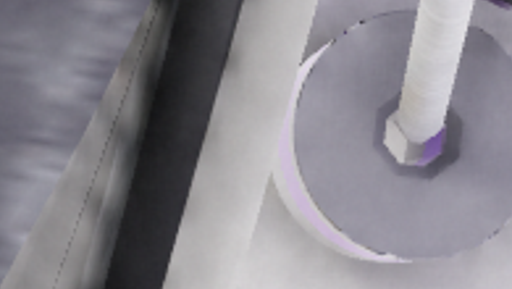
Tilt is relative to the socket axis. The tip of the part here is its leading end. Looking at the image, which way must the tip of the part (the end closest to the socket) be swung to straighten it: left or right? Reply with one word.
left

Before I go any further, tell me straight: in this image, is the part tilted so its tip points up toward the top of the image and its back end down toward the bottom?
No
